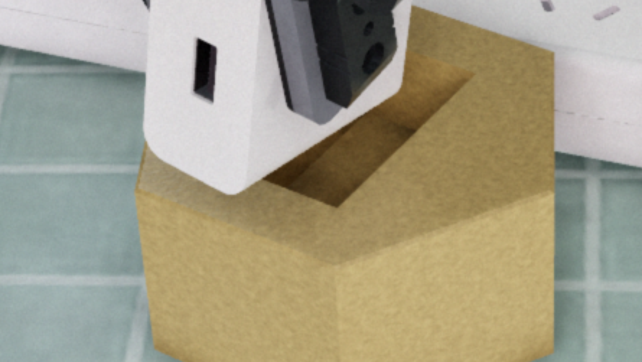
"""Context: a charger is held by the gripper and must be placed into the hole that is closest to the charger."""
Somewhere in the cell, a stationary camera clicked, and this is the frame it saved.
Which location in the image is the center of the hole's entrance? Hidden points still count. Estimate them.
(350, 117)
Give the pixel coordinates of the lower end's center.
(273, 126)
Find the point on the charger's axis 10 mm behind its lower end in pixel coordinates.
(277, 83)
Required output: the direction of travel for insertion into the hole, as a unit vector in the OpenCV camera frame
[0.04, 0.79, 0.61]
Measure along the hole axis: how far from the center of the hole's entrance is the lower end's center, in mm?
10 mm
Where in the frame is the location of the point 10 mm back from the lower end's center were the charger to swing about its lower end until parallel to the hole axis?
(270, 85)
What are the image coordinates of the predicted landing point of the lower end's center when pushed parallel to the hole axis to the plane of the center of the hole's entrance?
(276, 168)
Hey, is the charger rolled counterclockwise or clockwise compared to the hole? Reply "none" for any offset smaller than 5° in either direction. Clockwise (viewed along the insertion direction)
none
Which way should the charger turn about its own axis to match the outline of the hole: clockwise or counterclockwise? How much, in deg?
4° counterclockwise
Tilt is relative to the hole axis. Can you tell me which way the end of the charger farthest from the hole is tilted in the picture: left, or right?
Right
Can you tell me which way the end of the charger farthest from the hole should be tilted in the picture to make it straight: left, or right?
Left
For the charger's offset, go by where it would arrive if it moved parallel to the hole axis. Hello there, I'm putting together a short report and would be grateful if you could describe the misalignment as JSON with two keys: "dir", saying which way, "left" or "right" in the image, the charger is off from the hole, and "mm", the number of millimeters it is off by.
{"dir": "left", "mm": 16}
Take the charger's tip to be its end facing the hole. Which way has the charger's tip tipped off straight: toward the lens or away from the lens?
Toward the lens, by 3°.
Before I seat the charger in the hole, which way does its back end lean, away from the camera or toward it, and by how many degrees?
Away from the camera, by 3 degrees.
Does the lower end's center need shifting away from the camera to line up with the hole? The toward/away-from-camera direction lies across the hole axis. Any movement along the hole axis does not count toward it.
Yes
